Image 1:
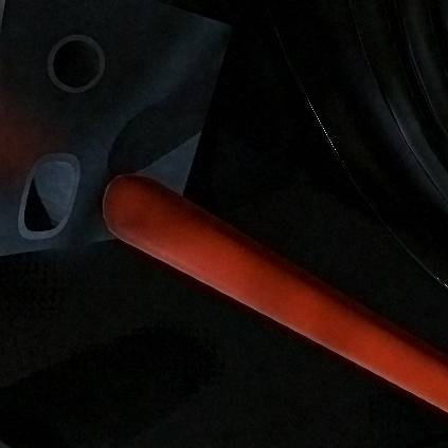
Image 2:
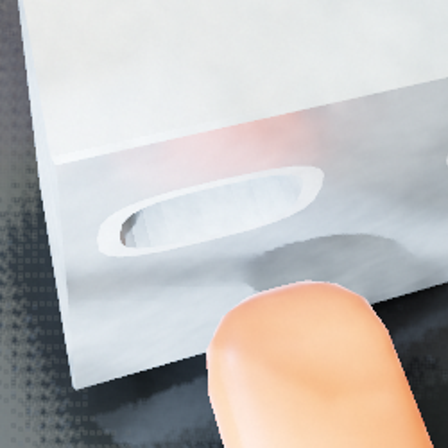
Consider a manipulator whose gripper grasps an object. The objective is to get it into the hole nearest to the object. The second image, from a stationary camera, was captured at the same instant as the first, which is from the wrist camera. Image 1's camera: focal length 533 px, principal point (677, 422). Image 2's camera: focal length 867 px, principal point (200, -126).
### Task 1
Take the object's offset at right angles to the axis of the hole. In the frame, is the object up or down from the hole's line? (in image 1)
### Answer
It's up from the line in the frame.
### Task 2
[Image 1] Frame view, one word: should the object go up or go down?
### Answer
down
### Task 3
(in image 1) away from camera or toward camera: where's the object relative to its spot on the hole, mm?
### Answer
away from camera, 3 mm
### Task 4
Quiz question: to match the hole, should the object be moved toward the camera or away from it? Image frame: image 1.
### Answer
Toward it
